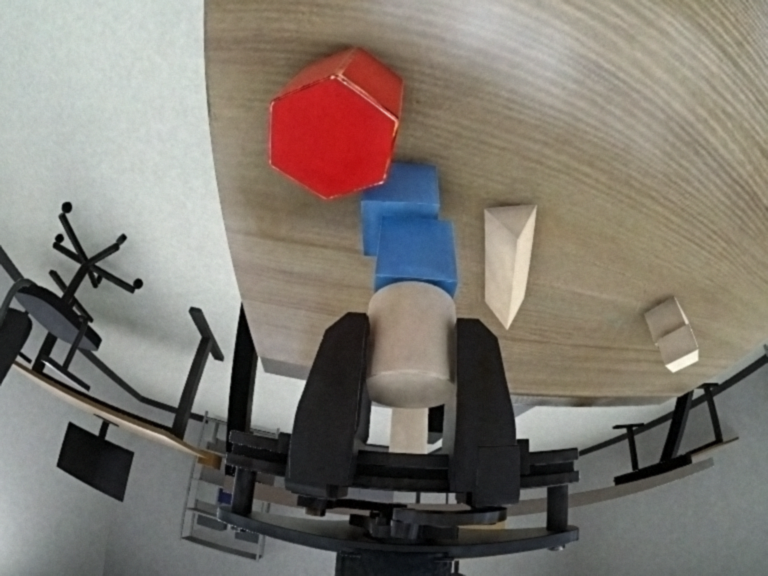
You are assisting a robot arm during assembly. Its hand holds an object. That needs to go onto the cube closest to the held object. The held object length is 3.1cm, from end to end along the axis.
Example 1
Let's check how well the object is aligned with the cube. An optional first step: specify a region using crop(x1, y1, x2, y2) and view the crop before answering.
crop(330, 230, 530, 430)
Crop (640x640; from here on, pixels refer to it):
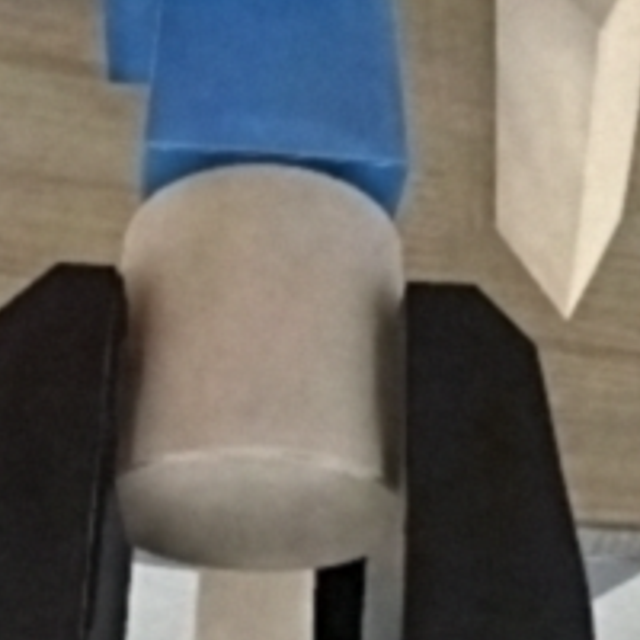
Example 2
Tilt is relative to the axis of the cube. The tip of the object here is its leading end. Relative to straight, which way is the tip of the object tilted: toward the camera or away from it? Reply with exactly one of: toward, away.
away
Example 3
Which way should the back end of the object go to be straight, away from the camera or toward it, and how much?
Away from the camera, 2 degrees.
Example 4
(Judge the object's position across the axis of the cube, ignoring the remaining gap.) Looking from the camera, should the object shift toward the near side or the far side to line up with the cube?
Far side
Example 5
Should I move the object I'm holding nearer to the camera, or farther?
I should move it farther.
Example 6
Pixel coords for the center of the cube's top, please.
(264, 237)
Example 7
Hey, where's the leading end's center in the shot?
(262, 250)
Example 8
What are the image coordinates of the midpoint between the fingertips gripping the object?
(260, 327)
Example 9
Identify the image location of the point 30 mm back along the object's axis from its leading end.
(251, 515)
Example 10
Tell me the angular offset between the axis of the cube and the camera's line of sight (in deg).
55 degrees
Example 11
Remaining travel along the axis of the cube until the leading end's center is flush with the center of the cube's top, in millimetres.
3.1 mm
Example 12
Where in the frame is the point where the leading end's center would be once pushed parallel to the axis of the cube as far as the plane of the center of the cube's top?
(263, 226)
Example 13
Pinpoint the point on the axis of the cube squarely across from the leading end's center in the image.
(264, 261)
